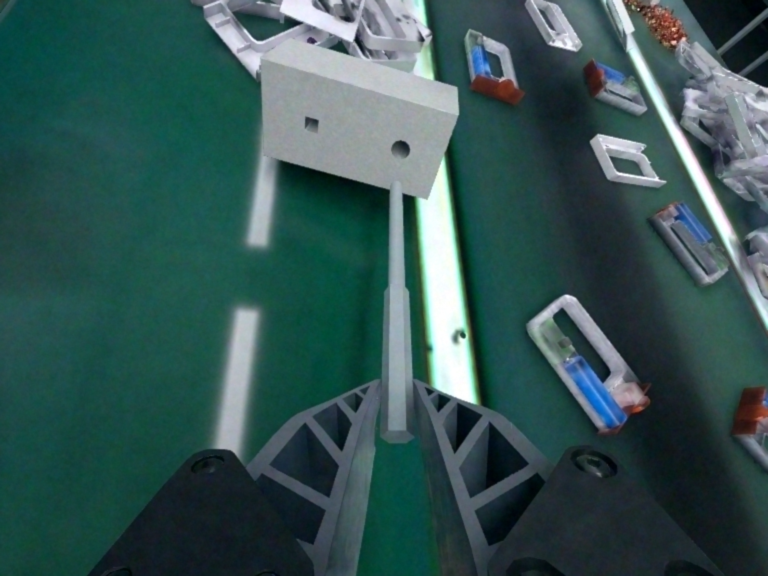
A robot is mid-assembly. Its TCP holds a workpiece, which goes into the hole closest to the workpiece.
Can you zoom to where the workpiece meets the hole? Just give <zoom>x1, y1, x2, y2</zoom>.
<zoom>350, 110, 480, 240</zoom>
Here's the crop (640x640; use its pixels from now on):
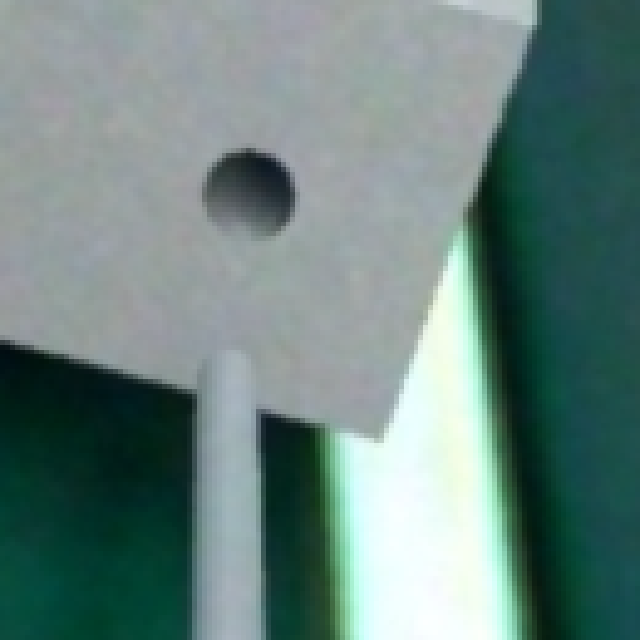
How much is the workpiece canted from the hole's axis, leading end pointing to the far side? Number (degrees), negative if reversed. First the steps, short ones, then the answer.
Leading end at [226, 375]
30 mm back along its center line: [226, 511]
If it were straight, that would be at [196, 514]
The difference has a component of 9.2 px to the near side
At about 7.91 px/mm, that's 9.2 / 7.91 = 1.2 mm
Its back end leans asin(1.2 / 30) = 2° that way, so its leading end points to the far side
Final answer: 2
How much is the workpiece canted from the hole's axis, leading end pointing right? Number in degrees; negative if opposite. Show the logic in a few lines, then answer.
Leading end at [226, 375]
30 mm back along its center line: [226, 511]
If it were straight, that would be at [196, 514]
The difference has a component of 28.6 px right
At about 9.29 px/mm, that's 28.6 / 9.29 = 3.1 mm
Its back end leans asin(3.1 / 30) = 6° that way, so its leading end points left
Final answer: -6
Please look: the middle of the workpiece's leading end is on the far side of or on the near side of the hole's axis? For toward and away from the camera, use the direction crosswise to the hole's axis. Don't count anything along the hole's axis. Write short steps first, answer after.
Leading end at [226, 375], hole at [249, 196]
Gap along the axis ≈ 29.4 mm
Pushed straight in, it lands at [249, 264]
Its miss has a component of 66.3 px to the far side
Scale that way ≈ 7.45 px/mm
Offset = 66.3 / 7.45 = 8.9 mm
Final answer: far side
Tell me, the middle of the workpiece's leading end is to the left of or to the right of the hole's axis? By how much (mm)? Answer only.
right, 1.9 mm
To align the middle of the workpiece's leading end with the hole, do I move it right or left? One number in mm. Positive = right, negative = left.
-1.9
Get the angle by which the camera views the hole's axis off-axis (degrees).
24°
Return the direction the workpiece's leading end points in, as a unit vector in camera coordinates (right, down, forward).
[0.02, -0.70, 0.72]
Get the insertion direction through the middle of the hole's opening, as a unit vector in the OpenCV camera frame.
[0.13, -0.70, 0.70]
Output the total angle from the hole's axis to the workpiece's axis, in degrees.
6°
